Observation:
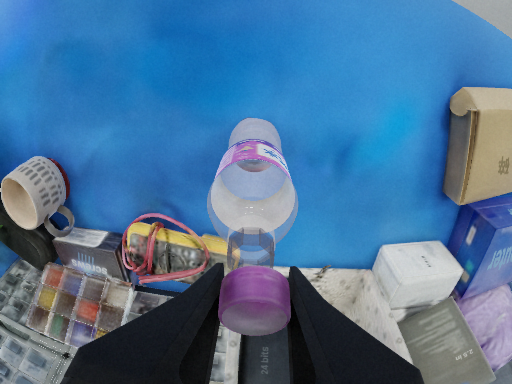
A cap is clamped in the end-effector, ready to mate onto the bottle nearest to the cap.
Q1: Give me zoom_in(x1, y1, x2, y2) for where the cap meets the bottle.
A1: zoom_in(190, 234, 340, 384)
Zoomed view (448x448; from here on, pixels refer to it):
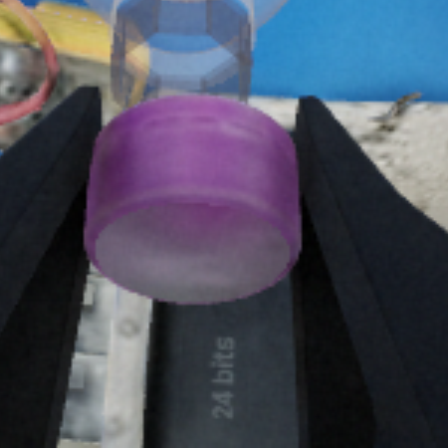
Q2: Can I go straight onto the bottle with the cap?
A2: No. Tilt the cap's rear end 3° to the near side, pivoting on its leading end. Move the cap 2.4 mm left. Then slide it straight on.
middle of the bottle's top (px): (180, 82)
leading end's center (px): (194, 162)
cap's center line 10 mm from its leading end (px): (193, 216)
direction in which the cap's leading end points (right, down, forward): [0.02, -0.50, 0.87]
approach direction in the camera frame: [0.00, -0.45, 0.89]
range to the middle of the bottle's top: 12.9 cm
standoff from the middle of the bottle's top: 17.5 mm
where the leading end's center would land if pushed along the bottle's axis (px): (195, 83)
